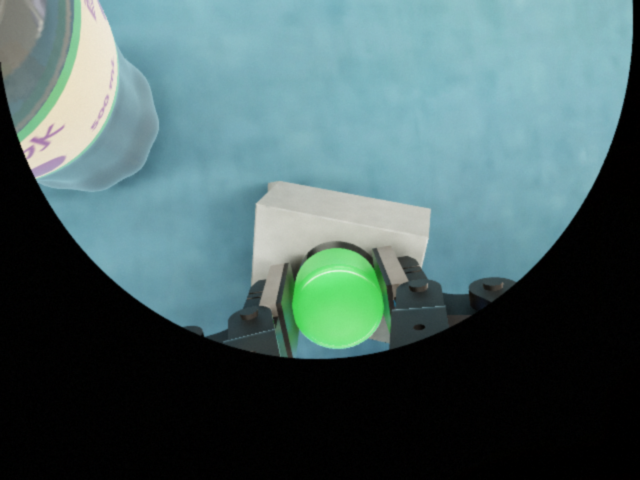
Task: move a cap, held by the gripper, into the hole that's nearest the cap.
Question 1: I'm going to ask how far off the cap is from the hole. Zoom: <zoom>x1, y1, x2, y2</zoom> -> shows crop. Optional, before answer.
<zoom>270, 170, 440, 340</zoom>
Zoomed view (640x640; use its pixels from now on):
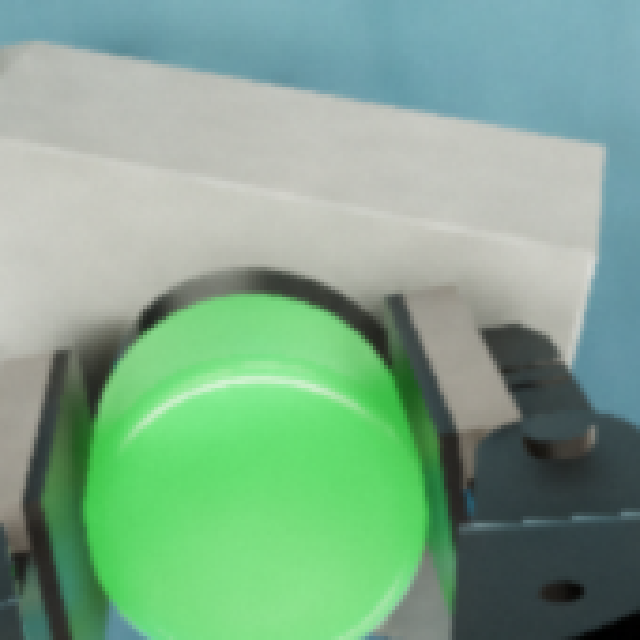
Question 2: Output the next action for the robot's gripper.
Swing the cap's back end 10° to the left and 11° away from the viewer, pivoting on its leading end. Then slide it straight in.
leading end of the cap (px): (250, 443)
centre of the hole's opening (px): (262, 413)
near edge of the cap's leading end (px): (302, 302)
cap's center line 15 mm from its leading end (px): (255, 506)
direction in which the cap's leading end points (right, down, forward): [0.01, -0.28, 0.96]
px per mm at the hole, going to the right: 9.9
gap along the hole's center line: 6.7 mm
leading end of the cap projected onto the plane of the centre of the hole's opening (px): (263, 411)
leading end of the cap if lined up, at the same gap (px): (249, 444)
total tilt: 15°
